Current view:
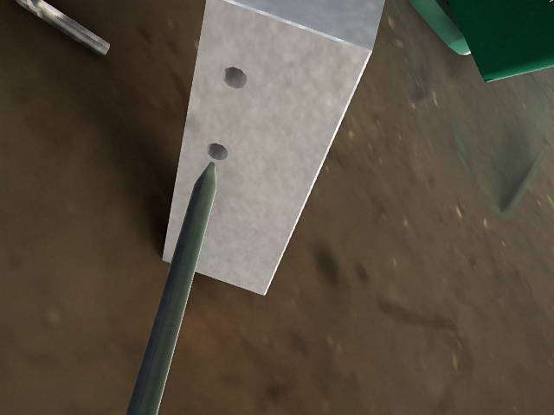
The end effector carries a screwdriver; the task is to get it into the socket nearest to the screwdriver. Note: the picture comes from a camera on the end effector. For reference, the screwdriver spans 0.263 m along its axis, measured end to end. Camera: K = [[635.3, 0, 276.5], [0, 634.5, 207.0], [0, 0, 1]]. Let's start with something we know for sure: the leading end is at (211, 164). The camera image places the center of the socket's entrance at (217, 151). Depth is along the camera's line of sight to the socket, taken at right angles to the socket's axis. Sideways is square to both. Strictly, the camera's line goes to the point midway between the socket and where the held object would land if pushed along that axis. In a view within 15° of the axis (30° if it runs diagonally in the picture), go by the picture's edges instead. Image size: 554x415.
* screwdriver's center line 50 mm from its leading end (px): (169, 314)
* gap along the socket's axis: 7.4 mm
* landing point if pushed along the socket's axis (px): (219, 146)
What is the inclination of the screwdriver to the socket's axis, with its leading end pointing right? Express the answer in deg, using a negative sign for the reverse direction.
-6
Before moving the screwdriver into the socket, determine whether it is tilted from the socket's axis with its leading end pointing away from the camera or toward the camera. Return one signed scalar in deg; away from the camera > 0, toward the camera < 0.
+5
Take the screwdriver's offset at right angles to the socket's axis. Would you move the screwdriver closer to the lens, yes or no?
No
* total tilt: 8°
